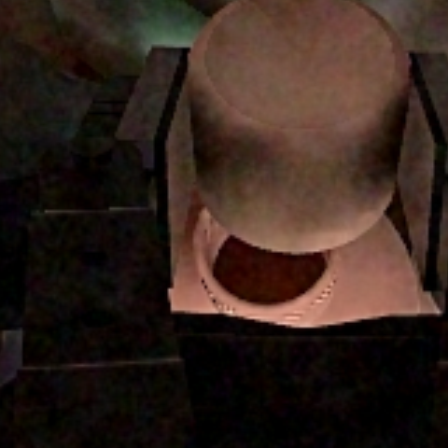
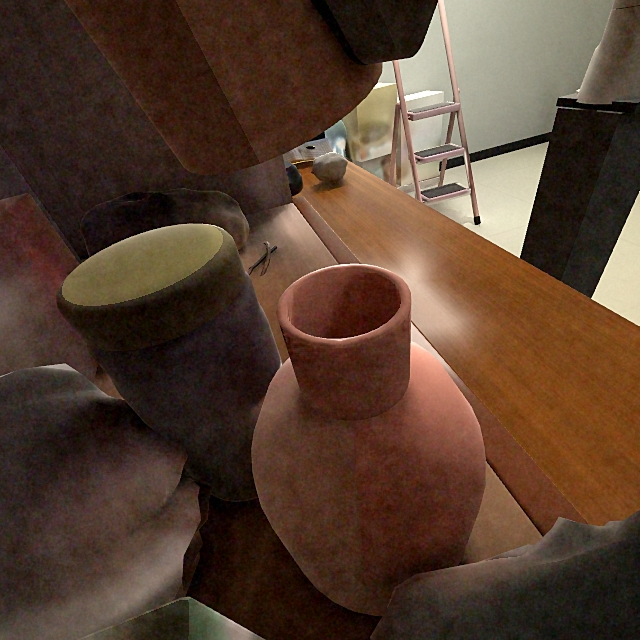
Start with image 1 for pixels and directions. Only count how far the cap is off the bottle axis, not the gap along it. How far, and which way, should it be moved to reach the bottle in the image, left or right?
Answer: 5.6 mm left

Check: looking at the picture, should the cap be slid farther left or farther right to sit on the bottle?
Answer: Farther left

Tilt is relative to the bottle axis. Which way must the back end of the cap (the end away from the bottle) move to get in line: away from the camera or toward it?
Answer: Toward it

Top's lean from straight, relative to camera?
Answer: 16.8° away from the camera.

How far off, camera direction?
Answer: 2.6 mm too far from the camera.

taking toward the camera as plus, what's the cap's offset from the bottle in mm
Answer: -2.6 mm

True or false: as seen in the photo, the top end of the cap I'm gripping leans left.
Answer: False

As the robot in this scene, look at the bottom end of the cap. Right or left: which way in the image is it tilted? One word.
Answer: left

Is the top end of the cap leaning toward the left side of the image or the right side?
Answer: Right side
